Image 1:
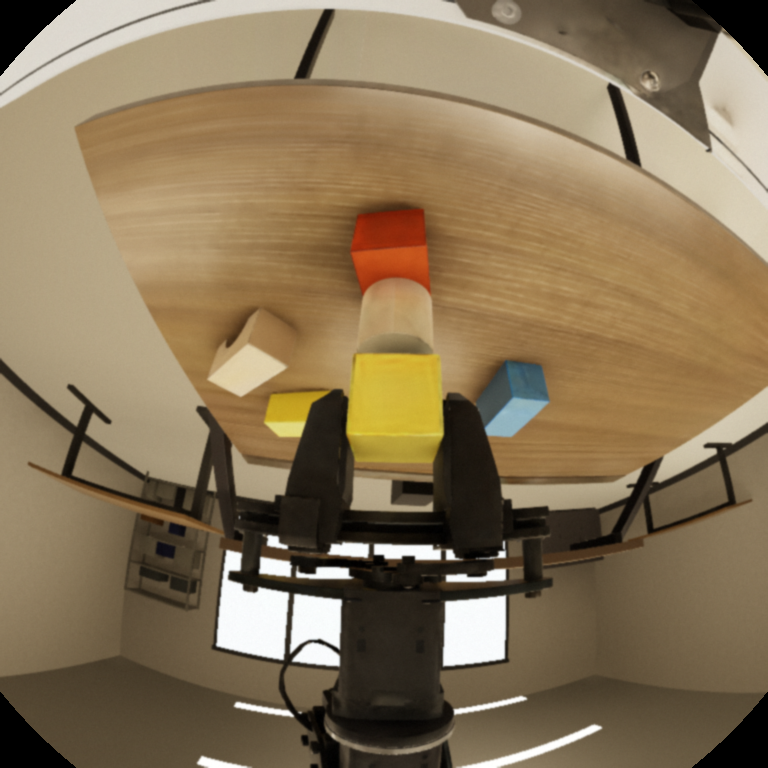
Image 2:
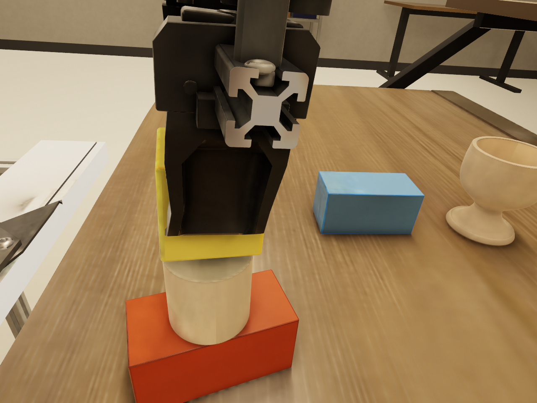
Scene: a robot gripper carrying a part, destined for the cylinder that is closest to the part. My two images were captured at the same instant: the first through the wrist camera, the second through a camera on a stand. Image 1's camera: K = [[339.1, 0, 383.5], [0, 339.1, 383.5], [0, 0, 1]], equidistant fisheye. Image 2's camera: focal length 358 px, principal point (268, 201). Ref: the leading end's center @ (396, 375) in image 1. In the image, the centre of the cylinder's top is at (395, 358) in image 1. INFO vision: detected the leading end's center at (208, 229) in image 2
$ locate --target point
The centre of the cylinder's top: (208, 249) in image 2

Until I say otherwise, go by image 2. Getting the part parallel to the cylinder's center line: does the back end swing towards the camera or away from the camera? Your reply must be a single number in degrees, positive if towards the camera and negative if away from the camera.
+1
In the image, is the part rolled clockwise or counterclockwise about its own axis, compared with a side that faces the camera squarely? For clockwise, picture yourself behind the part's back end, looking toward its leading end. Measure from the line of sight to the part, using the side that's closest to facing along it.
Counterclockwise
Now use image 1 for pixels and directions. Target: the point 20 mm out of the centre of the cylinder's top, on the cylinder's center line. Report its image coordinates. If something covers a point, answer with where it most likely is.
(393, 404)
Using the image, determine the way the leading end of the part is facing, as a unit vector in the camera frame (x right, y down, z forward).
[0.03, -0.87, 0.49]
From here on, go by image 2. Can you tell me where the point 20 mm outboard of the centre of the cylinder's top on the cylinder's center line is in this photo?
(207, 198)
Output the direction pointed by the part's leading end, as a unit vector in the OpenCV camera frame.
[-0.11, 0.86, 0.51]
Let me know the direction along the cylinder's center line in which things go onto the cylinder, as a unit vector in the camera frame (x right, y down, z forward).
[-0.07, 0.84, 0.53]
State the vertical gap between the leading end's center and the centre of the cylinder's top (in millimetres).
8
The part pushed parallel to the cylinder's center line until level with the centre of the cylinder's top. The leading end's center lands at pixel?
(208, 248)
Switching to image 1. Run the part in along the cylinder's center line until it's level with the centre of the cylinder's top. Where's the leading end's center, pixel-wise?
(396, 358)
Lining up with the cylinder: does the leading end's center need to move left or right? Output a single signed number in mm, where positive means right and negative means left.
-1
